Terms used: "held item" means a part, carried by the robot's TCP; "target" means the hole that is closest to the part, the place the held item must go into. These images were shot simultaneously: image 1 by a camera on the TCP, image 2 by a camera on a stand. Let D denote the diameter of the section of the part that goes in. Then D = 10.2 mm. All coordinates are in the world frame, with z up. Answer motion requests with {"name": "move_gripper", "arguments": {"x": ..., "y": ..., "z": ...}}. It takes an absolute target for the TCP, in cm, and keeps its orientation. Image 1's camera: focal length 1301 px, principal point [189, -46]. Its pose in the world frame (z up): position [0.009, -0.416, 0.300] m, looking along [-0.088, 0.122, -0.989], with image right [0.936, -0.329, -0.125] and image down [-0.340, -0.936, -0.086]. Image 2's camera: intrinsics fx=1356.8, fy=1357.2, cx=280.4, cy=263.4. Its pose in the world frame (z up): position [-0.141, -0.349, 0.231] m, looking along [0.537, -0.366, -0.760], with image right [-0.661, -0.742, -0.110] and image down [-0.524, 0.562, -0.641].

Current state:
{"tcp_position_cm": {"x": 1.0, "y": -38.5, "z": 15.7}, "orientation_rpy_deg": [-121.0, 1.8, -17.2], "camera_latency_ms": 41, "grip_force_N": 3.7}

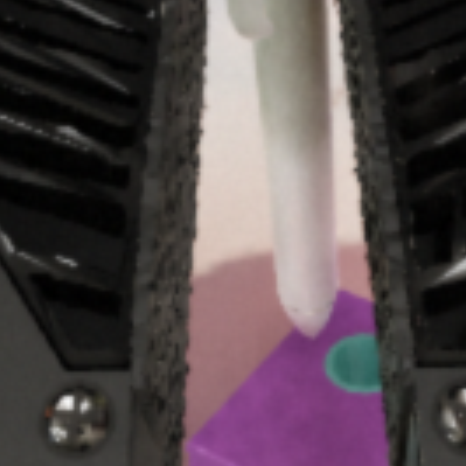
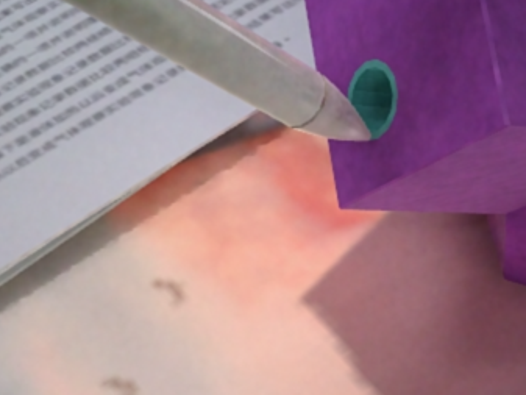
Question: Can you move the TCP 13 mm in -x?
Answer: {"name": "move_gripper", "arguments": {"x": -0.3, "y": -38.5, "z": 15.7}}
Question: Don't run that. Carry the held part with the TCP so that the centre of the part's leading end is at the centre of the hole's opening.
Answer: {"name": "move_gripper", "arguments": {"x": 1.7, "y": -39.3, "z": 15.6}}
